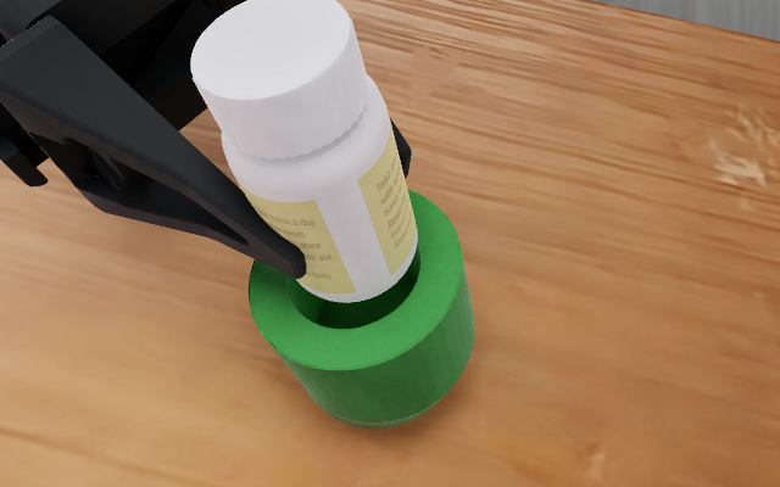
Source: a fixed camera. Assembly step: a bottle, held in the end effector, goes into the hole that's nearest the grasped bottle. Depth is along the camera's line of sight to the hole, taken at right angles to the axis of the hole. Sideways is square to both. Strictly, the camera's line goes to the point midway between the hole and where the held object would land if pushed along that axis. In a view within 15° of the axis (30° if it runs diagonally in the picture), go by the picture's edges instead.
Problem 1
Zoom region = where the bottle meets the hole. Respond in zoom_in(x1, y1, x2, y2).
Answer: zoom_in(150, 0, 570, 420)
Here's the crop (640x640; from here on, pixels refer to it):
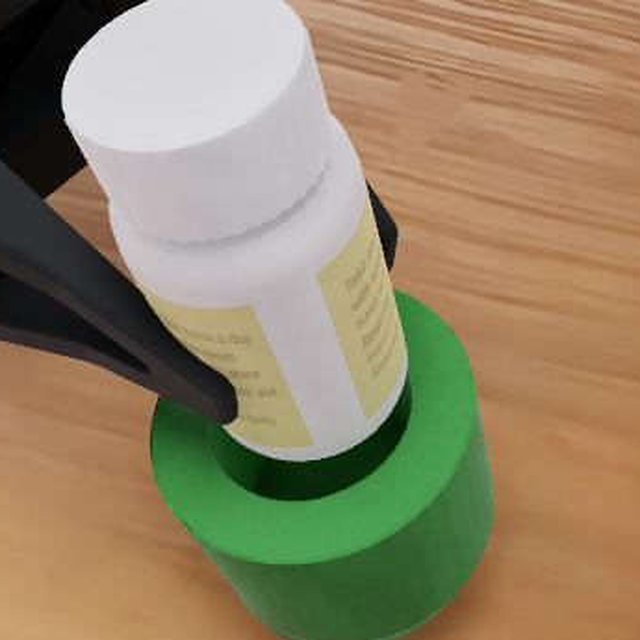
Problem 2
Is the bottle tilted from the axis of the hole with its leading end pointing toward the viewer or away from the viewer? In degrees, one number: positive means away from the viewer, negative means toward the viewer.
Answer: +0.9
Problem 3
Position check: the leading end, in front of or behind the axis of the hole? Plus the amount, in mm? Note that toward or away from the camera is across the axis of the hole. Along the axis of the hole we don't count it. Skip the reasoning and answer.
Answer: 4 mm behind
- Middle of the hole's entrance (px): [308, 406]
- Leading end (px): [312, 381]
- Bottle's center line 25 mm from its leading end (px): [279, 301]
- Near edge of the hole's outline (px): [344, 490]
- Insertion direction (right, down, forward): [0.19, 0.56, 0.80]
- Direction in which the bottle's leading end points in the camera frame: [0.18, 0.55, 0.81]
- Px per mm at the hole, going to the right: 5.3
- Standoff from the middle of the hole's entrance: 1 mm
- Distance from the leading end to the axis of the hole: 5 mm
